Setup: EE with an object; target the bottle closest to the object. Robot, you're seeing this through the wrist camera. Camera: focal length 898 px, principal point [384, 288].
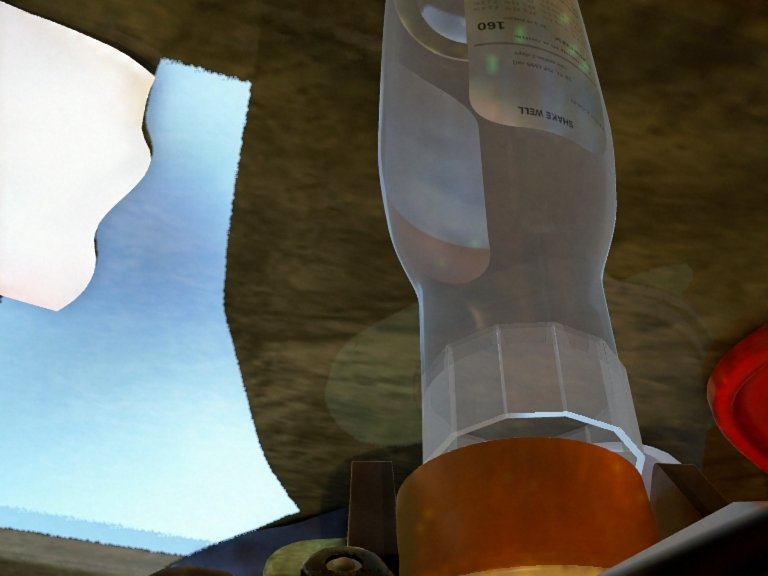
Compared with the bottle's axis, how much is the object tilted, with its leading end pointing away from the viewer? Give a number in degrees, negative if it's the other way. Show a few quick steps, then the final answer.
Leading end at [518, 498]
10 mm back along its center line: [524, 550]
If it were straight, that would be at [523, 548]
The difference has a component of 2.1 px away from the viewer
At about 2.75 px/mm, that's 2.1 / 2.75 = 0.8 mm
Its rear end leans asin(0.8 / 10) = 5° that way, so its leading end points toward the viewer
So: -5
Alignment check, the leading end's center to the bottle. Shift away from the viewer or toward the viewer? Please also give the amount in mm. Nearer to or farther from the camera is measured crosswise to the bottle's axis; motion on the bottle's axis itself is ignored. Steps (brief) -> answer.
Leading end at [518, 498], bottle at [532, 475]
Gap along the axis ≈ 3.5 mm
Pushed straight on, it lands at [517, 482]
Its miss has a component of 5.4 px away from the viewer
Scale that way ≈ 2.91 px/mm
Offset = 5.4 / 2.91 = 1.9 mm
So: 1.9 mm toward
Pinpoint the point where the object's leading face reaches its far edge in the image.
[525, 549]
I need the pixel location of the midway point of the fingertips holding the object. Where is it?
[516, 506]
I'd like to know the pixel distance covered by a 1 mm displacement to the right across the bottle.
5.5
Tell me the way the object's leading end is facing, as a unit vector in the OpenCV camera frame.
[-0.01, -0.77, 0.64]
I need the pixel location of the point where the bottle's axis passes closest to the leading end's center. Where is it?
[534, 492]
